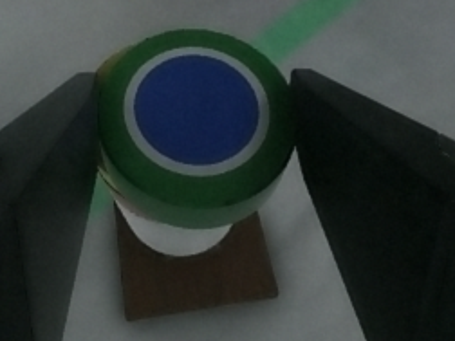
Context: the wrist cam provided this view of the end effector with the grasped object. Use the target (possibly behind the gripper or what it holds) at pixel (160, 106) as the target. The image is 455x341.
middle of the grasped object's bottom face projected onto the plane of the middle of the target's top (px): [194, 146]
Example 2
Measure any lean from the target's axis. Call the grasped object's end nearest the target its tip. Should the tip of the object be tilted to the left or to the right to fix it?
The tip should be tilted to the right.
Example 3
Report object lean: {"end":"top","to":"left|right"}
{"end":"top","to":"right"}
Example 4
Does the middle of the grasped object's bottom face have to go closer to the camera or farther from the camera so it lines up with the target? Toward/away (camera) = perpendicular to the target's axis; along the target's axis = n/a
farther
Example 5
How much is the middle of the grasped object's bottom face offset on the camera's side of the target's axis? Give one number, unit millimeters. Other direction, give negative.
11.3
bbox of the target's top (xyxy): [78, 36, 245, 190]
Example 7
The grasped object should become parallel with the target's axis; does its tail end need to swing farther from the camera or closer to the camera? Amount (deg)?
closer, 3 degrees
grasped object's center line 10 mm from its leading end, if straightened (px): [190, 116]
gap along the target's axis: 6.2 mm
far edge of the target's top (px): [148, 37]
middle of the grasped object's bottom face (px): [192, 135]
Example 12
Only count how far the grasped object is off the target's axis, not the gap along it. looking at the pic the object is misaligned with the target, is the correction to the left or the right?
to the left
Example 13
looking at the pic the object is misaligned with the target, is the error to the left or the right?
to the right
